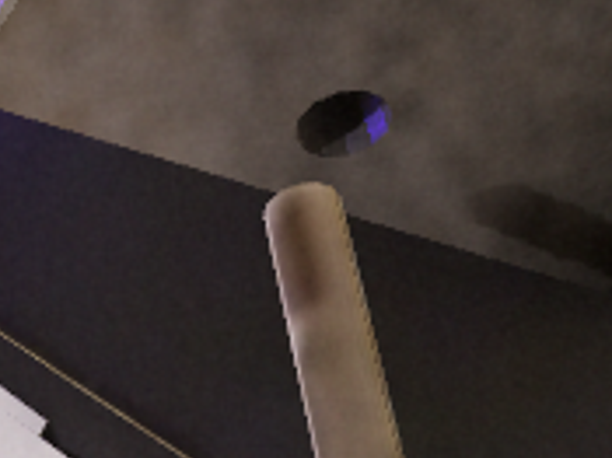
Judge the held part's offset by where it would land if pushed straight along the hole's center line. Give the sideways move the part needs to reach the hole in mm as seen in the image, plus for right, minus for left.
+6.2 mm

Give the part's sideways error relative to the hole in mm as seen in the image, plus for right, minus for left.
-6.2 mm

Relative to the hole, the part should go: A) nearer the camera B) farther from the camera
B

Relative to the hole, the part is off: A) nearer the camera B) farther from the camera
A
